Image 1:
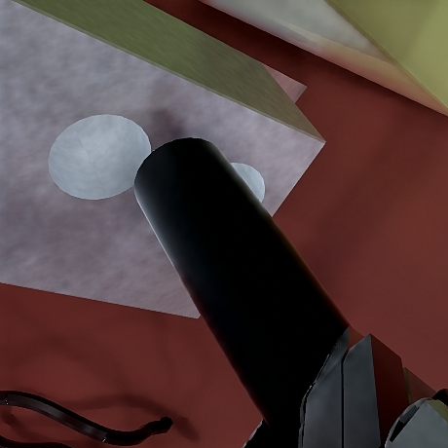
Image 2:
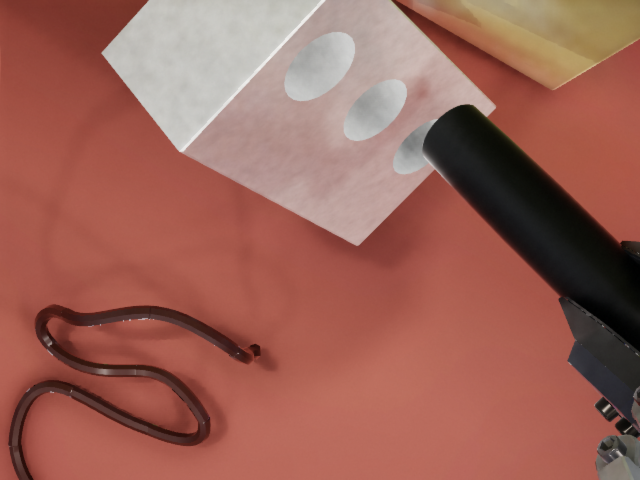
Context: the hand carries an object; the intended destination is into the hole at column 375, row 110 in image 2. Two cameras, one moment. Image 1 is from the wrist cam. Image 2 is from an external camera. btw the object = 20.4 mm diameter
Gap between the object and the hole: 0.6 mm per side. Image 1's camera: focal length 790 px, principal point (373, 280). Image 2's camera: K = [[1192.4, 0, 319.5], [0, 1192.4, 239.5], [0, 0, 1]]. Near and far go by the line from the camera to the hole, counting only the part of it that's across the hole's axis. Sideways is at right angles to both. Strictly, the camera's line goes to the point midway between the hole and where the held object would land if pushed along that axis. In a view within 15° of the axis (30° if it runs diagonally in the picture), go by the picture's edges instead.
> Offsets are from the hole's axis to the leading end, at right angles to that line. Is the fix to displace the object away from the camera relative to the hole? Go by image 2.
No
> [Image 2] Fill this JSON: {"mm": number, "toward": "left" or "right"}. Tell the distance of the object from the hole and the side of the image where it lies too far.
{"mm": 10.6, "toward": "right"}
